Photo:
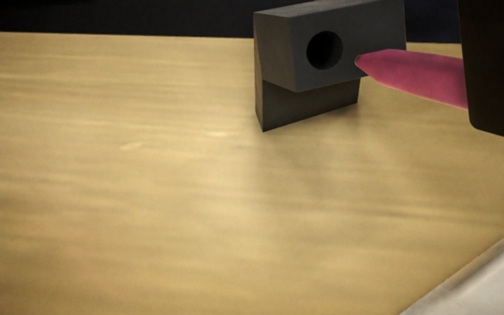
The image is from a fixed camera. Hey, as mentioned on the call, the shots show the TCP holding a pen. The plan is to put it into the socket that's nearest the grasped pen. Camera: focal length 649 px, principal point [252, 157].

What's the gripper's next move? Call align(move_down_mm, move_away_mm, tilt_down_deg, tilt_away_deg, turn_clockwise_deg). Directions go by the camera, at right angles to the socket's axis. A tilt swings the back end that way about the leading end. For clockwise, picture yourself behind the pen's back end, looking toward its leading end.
align(-0.6, 0.2, 0, -4, 0)
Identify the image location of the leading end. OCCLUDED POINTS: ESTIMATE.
[358, 60]
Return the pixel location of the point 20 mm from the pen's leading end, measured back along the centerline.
[404, 70]
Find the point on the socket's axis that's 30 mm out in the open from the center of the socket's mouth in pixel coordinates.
[378, 62]
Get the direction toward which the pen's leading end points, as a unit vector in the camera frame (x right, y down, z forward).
[-0.43, -0.26, 0.87]
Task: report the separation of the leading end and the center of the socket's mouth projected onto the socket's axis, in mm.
20.2
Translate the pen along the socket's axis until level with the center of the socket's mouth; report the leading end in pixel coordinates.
[323, 52]
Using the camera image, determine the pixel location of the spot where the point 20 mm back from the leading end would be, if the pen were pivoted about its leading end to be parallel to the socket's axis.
[400, 70]
